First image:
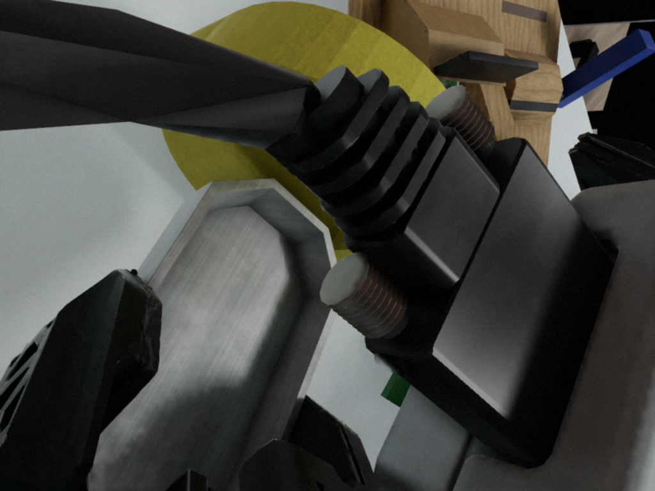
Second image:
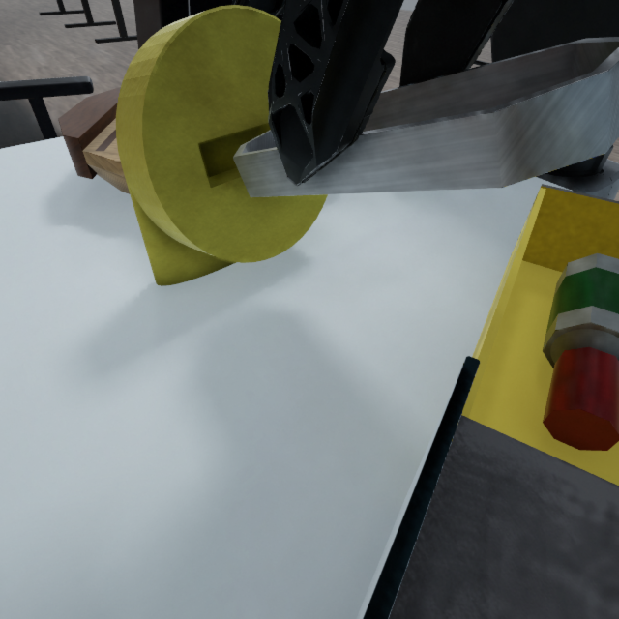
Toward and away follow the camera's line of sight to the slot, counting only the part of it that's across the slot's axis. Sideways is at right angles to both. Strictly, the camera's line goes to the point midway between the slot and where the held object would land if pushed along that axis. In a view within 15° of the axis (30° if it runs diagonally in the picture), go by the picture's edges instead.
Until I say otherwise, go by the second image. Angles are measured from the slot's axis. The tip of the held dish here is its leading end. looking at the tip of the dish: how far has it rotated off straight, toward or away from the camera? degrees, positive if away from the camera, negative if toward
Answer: +2°

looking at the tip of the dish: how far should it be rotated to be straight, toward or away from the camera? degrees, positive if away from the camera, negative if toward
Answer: -2°

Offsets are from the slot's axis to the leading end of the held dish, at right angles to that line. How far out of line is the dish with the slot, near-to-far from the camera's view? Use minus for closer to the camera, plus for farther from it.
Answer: +1.9 mm

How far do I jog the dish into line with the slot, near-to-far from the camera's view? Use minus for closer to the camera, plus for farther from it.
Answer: -1.9 mm

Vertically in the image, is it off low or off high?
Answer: Low

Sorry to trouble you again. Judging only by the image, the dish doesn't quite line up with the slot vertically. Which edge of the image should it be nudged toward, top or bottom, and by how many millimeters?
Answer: Top, 1.7 mm

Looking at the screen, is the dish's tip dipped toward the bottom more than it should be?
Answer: Yes

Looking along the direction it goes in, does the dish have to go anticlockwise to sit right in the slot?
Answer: No

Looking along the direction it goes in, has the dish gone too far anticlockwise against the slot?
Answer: Yes
